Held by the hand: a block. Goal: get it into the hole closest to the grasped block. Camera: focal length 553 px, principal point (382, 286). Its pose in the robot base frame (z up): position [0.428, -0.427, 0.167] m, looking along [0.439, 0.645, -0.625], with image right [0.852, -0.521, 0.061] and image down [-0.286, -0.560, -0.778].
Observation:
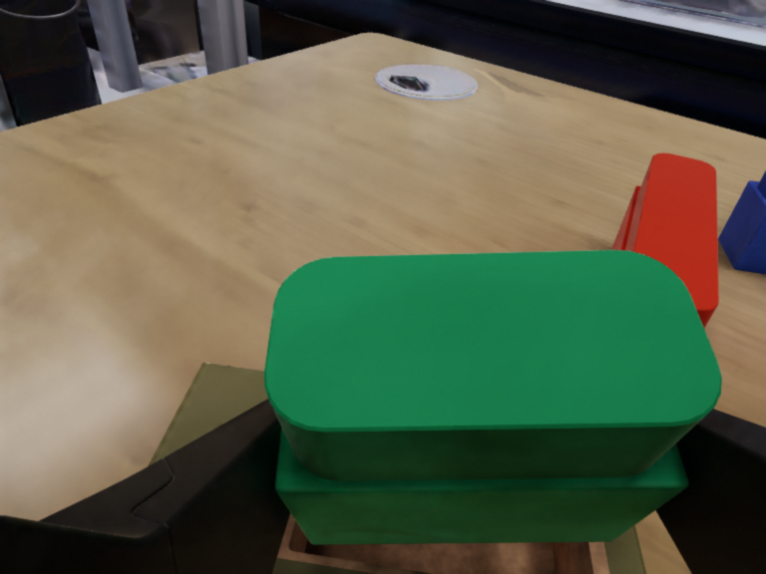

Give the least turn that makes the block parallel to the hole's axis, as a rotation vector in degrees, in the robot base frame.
[-10, 13, 0]
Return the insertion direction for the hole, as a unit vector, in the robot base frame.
[0.00, 0.00, -1.00]
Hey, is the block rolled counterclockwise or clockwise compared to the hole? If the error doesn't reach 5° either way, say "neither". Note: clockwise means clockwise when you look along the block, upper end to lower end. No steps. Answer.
counterclockwise
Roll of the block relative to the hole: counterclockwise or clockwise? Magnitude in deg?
counterclockwise, 8°
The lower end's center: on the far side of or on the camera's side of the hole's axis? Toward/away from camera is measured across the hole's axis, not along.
camera's side
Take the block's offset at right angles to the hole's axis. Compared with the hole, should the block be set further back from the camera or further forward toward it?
Further back
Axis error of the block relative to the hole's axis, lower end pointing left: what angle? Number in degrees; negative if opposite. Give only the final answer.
-1
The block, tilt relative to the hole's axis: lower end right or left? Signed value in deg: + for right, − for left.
1
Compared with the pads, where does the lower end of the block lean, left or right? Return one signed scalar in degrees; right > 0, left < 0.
0
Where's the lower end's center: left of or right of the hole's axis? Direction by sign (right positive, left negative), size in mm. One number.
1
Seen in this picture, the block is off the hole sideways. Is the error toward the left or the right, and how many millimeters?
Toward the right, 1 mm
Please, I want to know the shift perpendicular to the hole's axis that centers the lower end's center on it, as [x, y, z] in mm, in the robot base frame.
[0.7, 1.8, 0.0]
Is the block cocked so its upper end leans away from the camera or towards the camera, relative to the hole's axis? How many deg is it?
towards, 16°
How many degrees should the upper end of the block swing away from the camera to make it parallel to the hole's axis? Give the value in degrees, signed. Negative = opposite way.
16
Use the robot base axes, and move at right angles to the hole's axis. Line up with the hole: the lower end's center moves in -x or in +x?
+x
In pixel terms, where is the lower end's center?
(455, 467)
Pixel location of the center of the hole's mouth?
(443, 498)
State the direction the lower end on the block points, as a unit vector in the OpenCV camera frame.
[0.04, 0.59, 0.81]
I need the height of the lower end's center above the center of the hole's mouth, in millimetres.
16 mm
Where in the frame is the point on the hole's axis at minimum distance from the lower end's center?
(452, 460)
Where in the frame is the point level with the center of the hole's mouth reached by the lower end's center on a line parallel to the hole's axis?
(445, 506)
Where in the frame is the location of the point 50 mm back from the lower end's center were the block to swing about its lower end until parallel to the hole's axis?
(498, 295)
